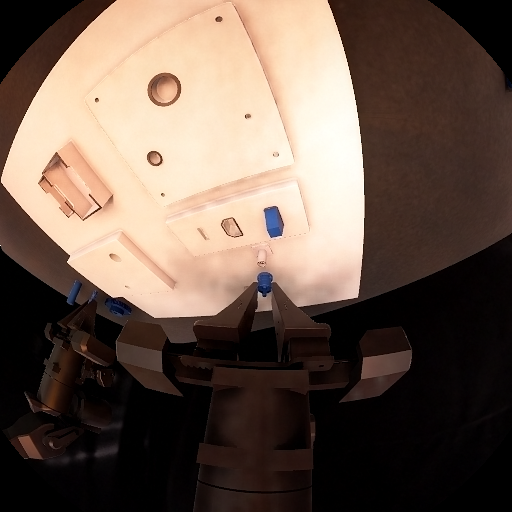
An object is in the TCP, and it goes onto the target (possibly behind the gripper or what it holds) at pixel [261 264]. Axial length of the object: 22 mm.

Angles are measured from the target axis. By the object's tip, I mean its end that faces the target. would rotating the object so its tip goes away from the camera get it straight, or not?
no
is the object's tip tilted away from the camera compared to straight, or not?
yes
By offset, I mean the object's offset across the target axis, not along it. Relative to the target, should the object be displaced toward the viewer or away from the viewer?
Toward the viewer
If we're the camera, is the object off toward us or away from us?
away from us
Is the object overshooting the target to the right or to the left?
right
